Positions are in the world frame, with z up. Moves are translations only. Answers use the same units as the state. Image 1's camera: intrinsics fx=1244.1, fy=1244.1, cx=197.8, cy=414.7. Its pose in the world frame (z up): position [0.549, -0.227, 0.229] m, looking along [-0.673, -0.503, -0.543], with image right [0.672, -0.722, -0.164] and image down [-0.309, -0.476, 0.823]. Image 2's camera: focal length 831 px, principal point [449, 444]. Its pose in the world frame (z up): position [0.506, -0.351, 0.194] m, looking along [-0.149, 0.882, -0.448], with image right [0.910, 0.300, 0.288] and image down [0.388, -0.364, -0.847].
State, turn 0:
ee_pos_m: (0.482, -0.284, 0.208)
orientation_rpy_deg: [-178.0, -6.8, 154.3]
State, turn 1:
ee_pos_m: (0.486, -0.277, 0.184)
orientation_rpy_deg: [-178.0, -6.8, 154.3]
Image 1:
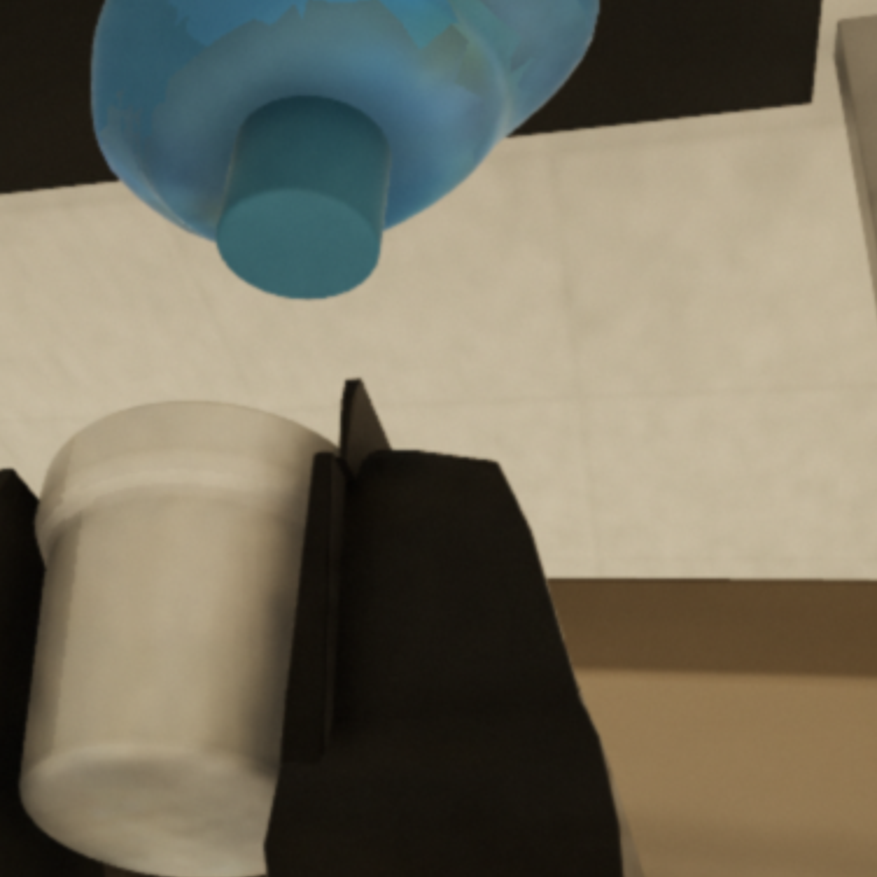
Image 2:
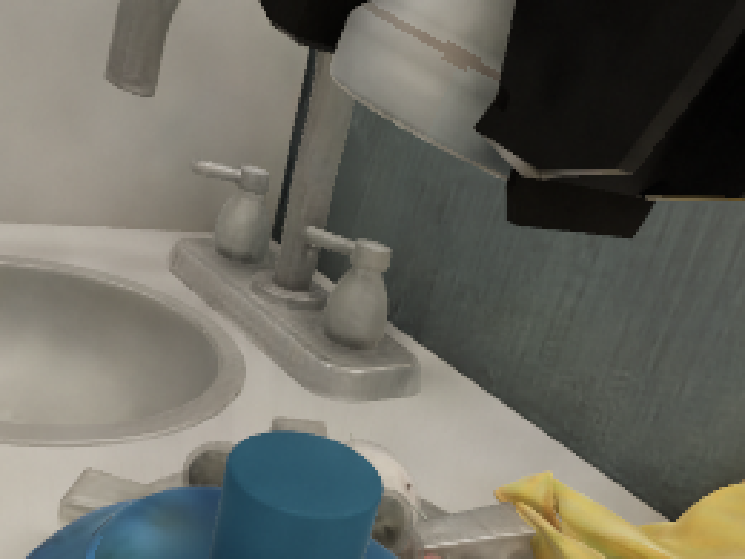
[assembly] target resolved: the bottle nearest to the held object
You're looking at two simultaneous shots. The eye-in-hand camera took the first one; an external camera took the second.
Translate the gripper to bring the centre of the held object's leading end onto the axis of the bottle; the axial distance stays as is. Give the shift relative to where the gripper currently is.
(-0.004, -0.007, 0.000)
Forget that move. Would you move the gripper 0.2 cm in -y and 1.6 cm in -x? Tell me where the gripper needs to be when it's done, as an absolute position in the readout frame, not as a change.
(0.470, -0.279, 0.184)
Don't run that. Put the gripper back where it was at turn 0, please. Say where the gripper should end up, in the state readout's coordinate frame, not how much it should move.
(0.482, -0.284, 0.208)
